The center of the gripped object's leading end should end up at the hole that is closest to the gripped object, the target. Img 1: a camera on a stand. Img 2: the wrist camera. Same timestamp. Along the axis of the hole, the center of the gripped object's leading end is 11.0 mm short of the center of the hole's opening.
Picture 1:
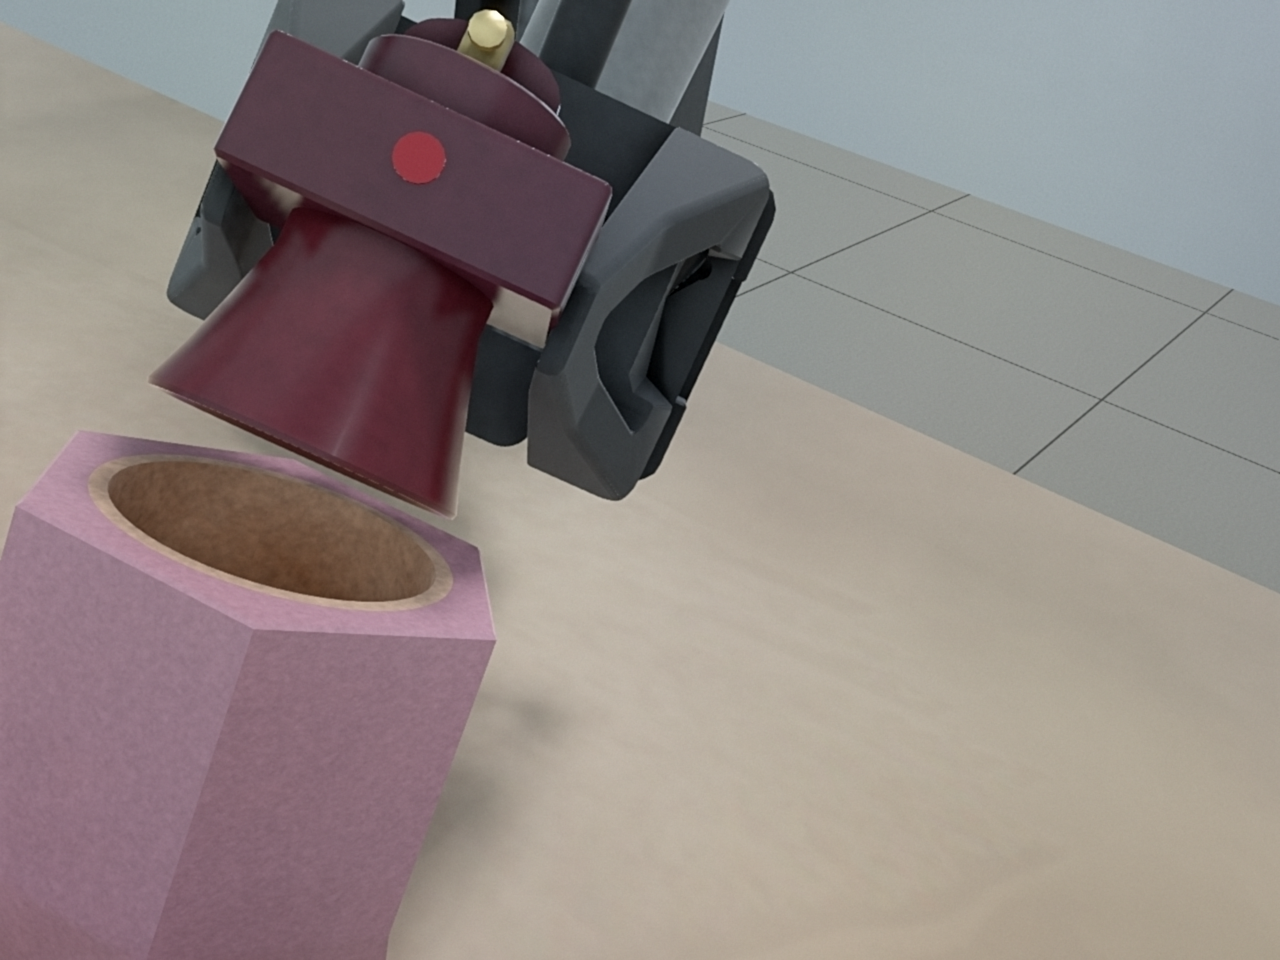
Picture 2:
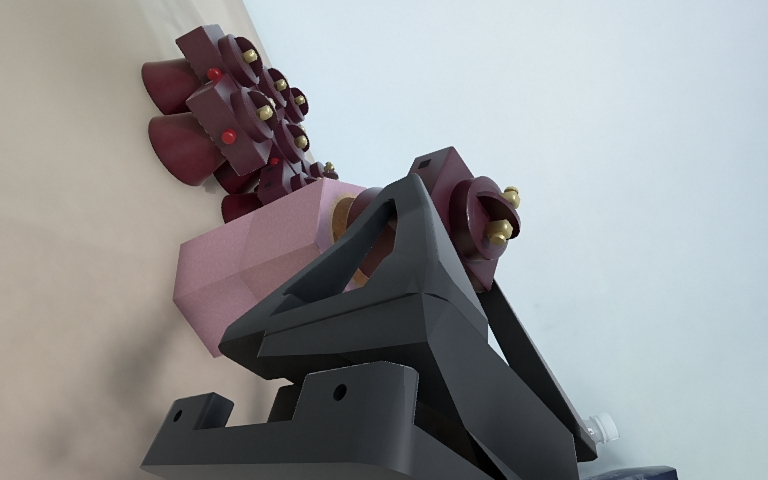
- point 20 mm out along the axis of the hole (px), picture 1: (321, 390)
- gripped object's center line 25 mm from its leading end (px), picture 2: (425, 227)

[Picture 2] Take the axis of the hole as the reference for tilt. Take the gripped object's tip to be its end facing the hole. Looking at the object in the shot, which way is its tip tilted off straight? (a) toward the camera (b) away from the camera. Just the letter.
b
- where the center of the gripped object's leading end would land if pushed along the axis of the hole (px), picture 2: (362, 242)
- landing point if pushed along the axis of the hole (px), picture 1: (279, 528)
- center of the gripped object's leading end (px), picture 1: (303, 453)
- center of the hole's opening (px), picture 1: (277, 527)
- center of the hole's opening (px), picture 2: (363, 242)

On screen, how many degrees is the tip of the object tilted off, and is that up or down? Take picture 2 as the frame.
7.6°, up

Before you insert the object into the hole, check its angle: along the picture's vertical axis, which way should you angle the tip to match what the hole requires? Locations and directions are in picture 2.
Down
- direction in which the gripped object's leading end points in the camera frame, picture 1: [-0.40, 0.91, -0.10]
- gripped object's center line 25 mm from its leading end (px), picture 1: (381, 286)
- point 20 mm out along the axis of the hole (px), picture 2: (399, 229)
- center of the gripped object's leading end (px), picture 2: (382, 235)
